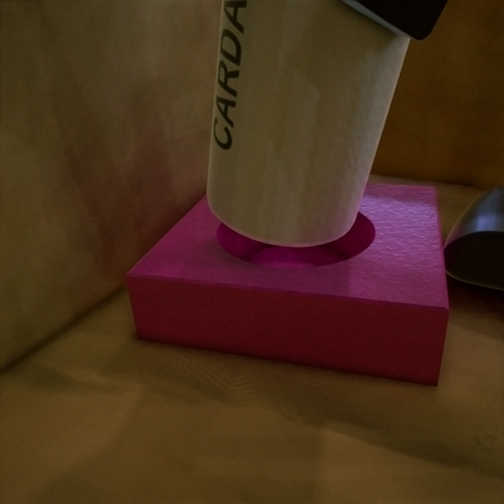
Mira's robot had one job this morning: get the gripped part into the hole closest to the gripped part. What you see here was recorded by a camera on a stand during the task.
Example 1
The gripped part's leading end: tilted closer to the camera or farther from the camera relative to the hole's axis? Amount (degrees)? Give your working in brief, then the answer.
If it were straight, the gripped part would be seen about 68° from end-on
It's seen about 59° from end-on
Its top leans 68 - 59 = 9° closer to the camera, so its leading end points farther from the camera
=> 9° farther

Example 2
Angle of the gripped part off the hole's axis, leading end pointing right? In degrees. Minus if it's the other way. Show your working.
Leading end at [280, 204]
30 mm back along its center line: [301, 93]
If it were straight, that would be at [277, 87]
The difference has a component of 24.0 px right
At about 4.31 px/mm, that's 24.0 / 4.31 = 5.6 mm
Its top leans asin(5.6 / 30) = 11° that way, so its leading end points left
=> -11

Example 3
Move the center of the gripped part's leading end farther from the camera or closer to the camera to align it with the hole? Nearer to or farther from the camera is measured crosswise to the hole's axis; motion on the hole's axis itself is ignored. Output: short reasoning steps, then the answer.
Leading end at [280, 204], hole at [294, 228]
Gap along the axis ≈ 9.5 mm
Pushed straight in, it lands at [281, 236]
Its miss has a component of 7.5 px closer to the camera
Scale that way ≈ 1.55 px/mm
Offset = 7.5 / 1.55 = 4.8 mm
=> Farther

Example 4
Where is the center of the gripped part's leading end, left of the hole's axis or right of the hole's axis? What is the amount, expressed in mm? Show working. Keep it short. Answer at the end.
Leading end at [280, 204], hole at [294, 228]
Gap along the axis ≈ 9.5 mm
Pushed straight in, it lands at [281, 236]
Its miss has a component of 13.0 px left
Scale that way ≈ 3.6 px/mm
Offset = 13.0 / 3.6 = 3.6 mm
=> 3.6 mm left

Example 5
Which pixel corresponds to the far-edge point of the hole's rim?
[293, 199]

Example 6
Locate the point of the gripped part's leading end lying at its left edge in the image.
[207, 194]

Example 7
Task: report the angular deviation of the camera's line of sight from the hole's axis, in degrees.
65

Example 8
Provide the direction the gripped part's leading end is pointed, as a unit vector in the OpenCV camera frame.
[-0.13, 0.79, 0.60]

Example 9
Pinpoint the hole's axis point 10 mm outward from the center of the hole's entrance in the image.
[294, 195]

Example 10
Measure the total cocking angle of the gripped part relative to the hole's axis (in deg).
14
